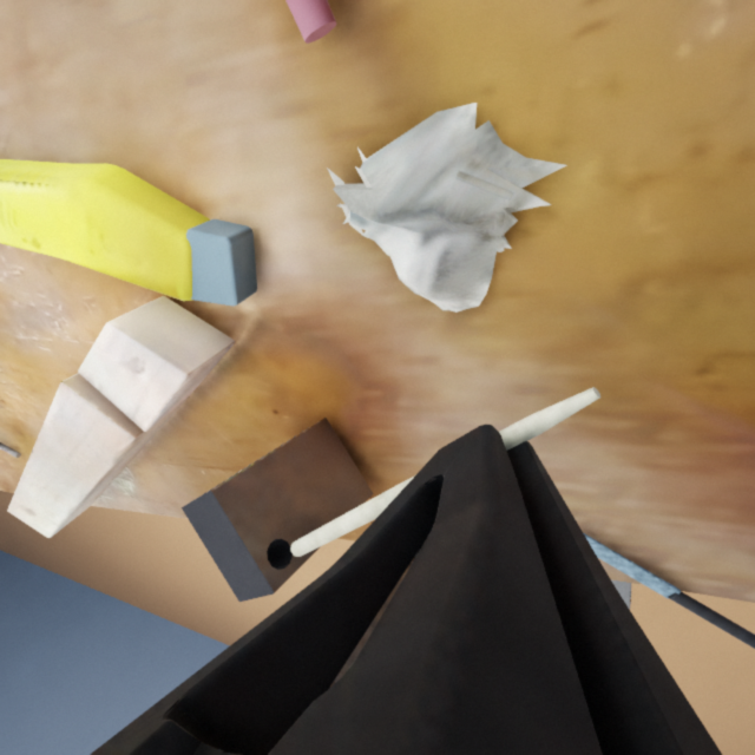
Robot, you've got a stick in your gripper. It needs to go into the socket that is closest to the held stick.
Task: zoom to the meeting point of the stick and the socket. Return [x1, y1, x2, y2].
[260, 490, 380, 610]
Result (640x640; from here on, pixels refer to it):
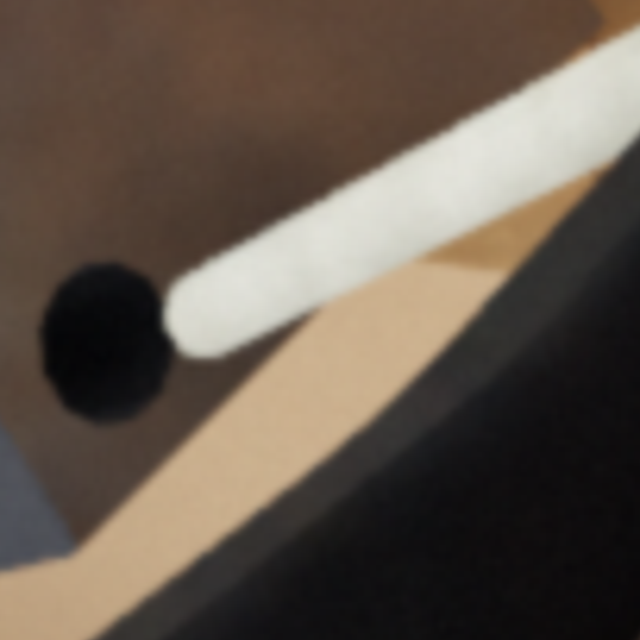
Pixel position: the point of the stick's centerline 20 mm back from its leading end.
(390,215)
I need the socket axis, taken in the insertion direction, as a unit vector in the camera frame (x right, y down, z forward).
[-0.67, 0.42, 0.61]
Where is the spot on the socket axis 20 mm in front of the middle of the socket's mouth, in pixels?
(304,275)
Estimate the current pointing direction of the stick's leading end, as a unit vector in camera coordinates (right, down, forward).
[-0.61, 0.50, 0.62]
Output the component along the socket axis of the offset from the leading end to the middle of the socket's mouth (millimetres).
9.5 mm
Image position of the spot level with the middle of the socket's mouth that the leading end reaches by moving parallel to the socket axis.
(113,344)
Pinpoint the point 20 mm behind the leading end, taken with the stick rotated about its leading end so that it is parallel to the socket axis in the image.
(416,243)
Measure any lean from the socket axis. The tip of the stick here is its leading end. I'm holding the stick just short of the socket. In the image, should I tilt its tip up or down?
Up
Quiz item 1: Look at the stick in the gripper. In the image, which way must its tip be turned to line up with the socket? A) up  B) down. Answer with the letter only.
A
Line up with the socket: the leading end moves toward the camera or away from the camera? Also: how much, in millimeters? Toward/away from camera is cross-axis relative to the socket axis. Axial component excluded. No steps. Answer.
Toward, 0.3 mm
